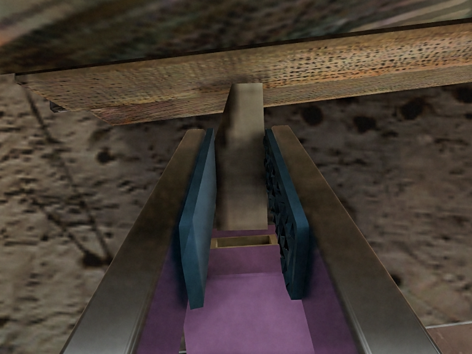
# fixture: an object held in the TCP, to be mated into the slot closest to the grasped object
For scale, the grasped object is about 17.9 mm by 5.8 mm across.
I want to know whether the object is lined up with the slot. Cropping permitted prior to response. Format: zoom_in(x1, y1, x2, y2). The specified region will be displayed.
zoom_in(100, 70, 370, 340)
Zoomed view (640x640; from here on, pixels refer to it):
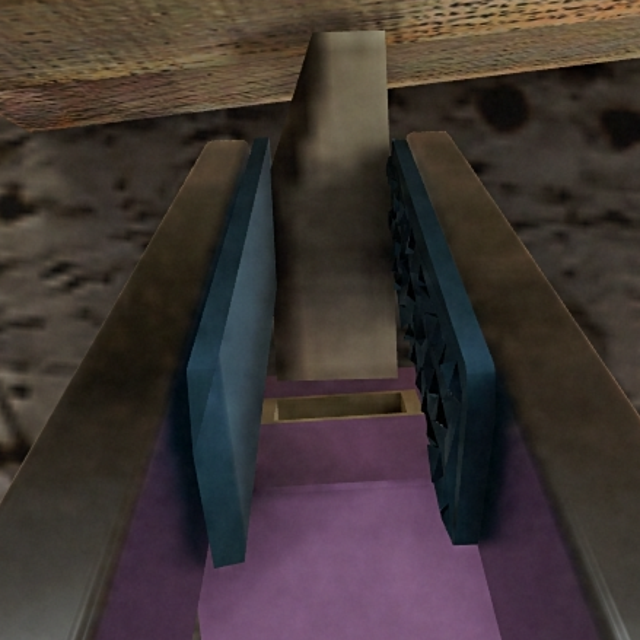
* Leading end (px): [337, 372]
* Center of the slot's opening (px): [339, 406]
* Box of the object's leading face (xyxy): [276, 364, 397, 381]
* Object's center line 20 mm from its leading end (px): [331, 243]
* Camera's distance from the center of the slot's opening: 10.1 cm
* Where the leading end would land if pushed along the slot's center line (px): [339, 404]
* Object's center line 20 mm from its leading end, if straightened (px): [328, 243]
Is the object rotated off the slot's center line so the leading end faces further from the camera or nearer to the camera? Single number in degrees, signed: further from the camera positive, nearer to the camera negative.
0
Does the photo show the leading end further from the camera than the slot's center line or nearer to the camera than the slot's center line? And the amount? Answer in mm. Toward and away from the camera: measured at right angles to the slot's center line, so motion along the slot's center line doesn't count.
0.7 mm further
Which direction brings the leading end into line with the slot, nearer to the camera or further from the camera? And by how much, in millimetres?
0.7 mm nearer
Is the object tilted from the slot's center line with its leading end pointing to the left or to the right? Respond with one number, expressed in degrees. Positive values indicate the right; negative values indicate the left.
-1
